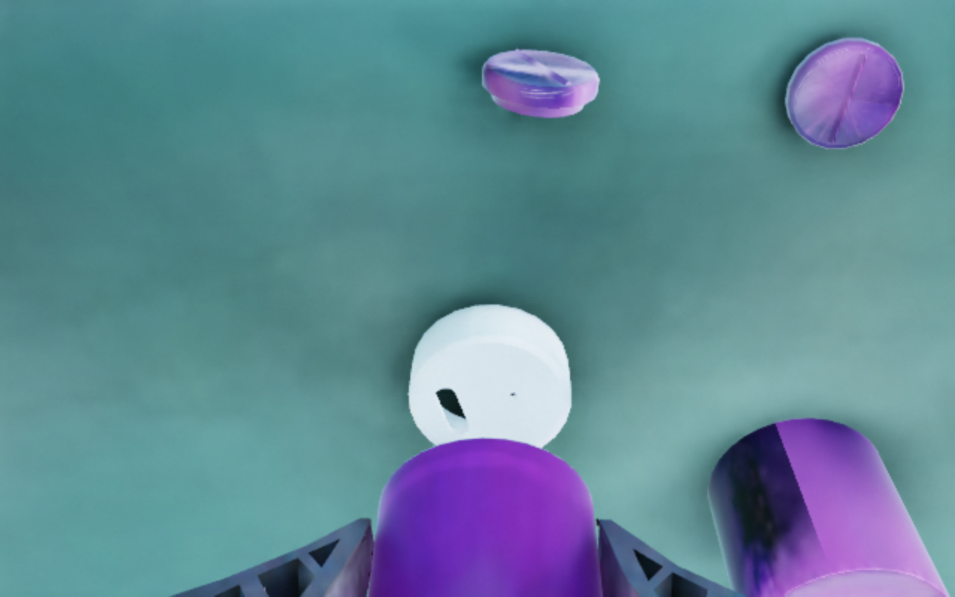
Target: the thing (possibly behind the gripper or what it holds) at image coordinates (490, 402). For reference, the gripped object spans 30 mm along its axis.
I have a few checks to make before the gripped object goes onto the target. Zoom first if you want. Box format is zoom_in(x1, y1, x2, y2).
zoom_in(210, 117, 690, 597)
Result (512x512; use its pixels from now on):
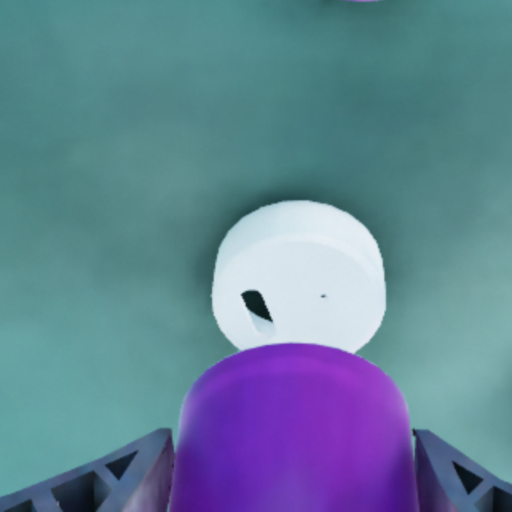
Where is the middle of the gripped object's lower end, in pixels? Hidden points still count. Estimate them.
(294, 421)
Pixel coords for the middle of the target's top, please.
(299, 305)
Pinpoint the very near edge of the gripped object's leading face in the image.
(295, 340)
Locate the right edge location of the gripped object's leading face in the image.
(409, 422)
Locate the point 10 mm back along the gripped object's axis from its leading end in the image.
(294, 490)
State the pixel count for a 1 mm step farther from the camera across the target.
6.0
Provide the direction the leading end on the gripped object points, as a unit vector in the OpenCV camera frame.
[0.01, -0.61, 0.79]
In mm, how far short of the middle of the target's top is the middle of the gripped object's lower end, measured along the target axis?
17 mm
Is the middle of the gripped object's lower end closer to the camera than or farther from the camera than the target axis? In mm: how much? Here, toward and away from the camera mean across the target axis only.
4 mm farther
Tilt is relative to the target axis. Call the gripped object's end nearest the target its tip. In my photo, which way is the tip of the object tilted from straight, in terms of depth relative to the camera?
Toward the camera
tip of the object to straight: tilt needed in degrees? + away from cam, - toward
+5.3°
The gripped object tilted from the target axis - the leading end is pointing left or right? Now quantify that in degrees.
0.3 degrees left
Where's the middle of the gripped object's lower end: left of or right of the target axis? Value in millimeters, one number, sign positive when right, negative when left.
0
